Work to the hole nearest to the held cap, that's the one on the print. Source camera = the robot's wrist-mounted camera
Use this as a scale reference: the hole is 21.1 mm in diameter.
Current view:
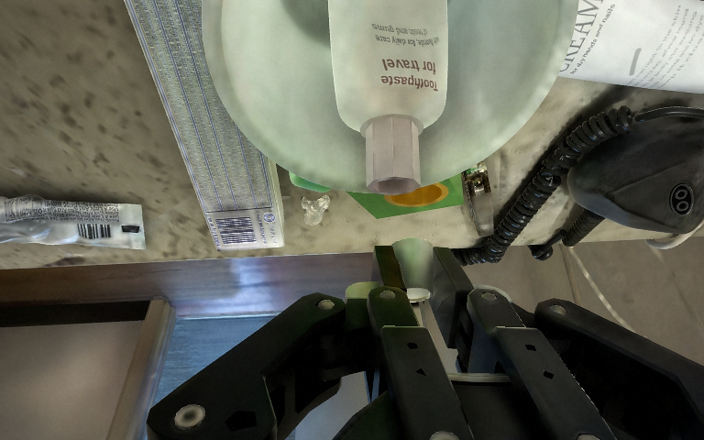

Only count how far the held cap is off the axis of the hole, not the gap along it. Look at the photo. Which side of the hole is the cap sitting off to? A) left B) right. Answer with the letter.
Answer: A

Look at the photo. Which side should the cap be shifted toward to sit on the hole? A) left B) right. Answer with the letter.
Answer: B

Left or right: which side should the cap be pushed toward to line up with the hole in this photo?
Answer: right

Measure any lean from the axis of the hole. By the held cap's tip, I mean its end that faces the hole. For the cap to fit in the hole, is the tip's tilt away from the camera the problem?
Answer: Yes

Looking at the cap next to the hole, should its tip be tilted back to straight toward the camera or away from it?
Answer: Its tip should be tilted back toward the camera.

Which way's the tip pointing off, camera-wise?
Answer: Away from the camera.
